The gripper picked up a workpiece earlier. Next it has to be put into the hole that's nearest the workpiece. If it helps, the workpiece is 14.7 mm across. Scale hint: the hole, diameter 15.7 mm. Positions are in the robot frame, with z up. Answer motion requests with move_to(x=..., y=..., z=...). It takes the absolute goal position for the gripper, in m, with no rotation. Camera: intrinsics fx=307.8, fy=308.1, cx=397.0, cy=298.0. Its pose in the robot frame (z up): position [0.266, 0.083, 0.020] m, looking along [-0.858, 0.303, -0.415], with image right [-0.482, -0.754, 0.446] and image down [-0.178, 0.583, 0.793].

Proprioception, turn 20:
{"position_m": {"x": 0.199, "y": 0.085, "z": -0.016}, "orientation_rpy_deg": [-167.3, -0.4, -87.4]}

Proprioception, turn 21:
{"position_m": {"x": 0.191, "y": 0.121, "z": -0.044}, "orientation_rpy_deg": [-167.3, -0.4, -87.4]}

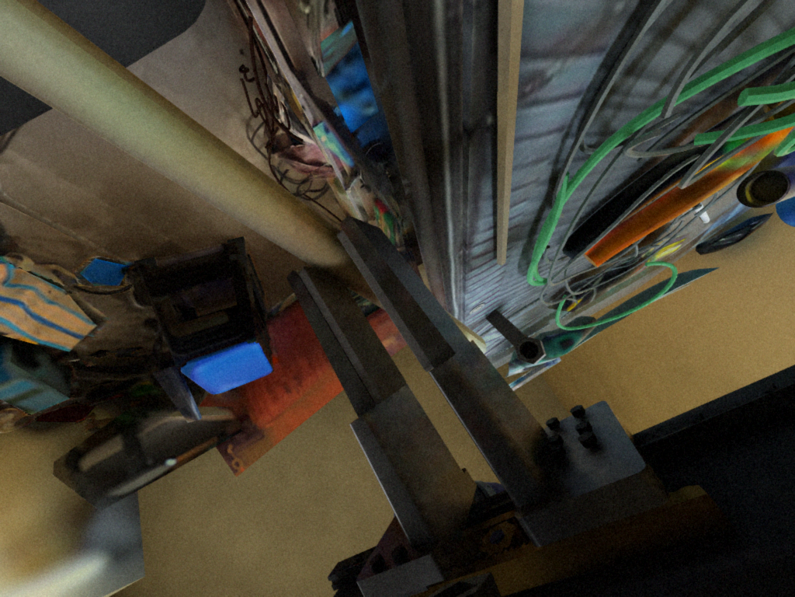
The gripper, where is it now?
{"x": 0.191, "y": 0.121, "z": -0.044}
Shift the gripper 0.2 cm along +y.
move_to(x=0.191, y=0.123, z=-0.044)
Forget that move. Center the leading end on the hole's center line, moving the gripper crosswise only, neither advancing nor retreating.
move_to(x=0.191, y=0.107, z=-0.040)
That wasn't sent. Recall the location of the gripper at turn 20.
{"x": 0.199, "y": 0.085, "z": -0.016}
